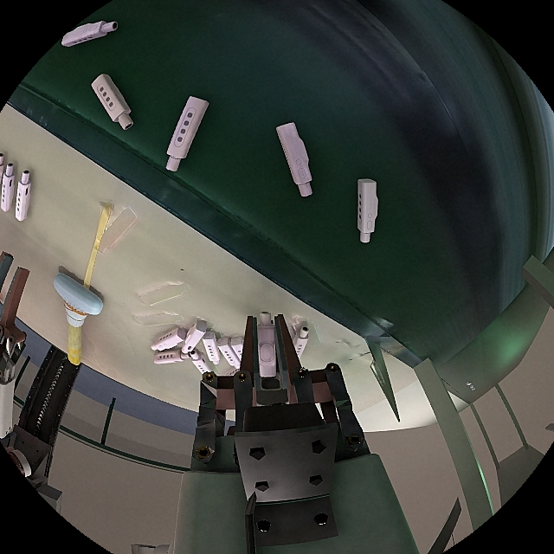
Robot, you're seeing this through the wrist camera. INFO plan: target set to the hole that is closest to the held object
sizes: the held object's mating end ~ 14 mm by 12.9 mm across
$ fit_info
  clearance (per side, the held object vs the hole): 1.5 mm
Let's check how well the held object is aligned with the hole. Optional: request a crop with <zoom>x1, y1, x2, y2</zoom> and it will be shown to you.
<zoom>210, 300, 320, 410</zoom>
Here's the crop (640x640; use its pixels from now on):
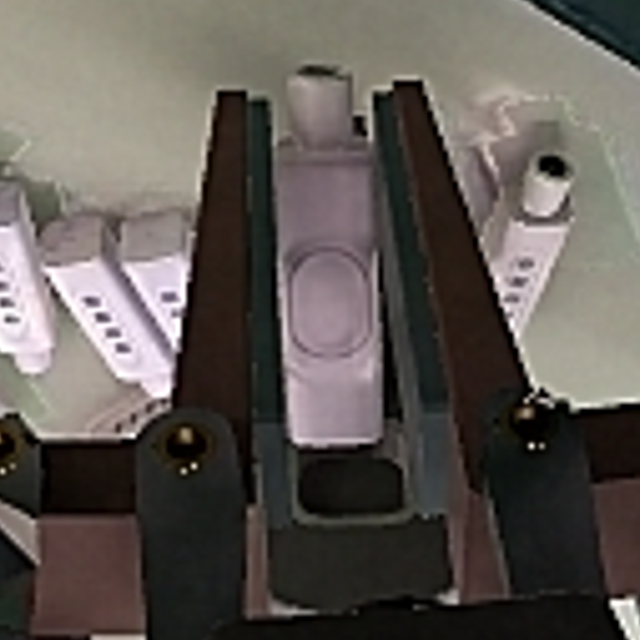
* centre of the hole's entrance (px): (352, 471)
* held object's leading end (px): (336, 426)
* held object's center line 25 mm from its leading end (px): (329, 280)
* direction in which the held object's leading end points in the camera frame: [0.03, 0.99, 0.12]
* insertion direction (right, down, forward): [-0.02, 0.81, 0.59]
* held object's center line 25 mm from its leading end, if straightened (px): (334, 338)
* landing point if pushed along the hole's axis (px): (336, 440)
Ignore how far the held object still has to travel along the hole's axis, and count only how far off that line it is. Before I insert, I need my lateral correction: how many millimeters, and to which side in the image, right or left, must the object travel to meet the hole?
2.3 mm, right
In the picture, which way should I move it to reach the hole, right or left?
right
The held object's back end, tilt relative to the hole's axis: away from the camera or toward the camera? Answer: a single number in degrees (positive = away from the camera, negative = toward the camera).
+29
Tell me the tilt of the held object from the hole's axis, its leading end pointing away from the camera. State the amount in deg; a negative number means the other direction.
-29
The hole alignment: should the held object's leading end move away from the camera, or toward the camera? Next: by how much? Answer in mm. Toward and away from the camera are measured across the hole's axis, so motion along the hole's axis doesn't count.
5.6 mm toward
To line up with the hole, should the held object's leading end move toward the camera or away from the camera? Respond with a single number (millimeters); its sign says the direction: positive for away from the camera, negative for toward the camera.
-5.6
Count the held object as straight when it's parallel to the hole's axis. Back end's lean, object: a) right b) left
b
